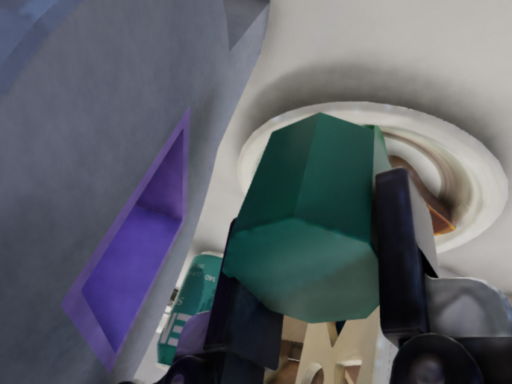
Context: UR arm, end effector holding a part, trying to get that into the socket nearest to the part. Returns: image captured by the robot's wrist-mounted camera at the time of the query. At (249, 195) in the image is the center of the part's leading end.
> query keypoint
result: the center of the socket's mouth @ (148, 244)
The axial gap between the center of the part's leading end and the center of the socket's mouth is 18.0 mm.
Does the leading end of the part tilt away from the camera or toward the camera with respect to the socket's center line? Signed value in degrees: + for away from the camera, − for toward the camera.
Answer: 0.6
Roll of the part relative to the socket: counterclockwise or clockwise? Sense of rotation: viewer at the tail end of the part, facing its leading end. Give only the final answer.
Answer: clockwise
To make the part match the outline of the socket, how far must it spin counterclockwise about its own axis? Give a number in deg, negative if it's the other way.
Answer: 5.7
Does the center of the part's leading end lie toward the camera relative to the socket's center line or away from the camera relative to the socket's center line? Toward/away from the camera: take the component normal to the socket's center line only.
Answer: away
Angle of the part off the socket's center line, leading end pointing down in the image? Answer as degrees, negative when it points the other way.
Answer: -0.2
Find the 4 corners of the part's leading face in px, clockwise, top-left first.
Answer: (273, 127), (260, 173), (220, 275), (231, 229)
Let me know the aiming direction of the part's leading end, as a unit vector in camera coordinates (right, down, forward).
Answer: [-0.95, -0.31, -0.02]
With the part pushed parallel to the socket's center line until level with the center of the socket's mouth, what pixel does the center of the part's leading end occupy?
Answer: (184, 174)
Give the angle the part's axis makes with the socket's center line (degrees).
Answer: 0.7°
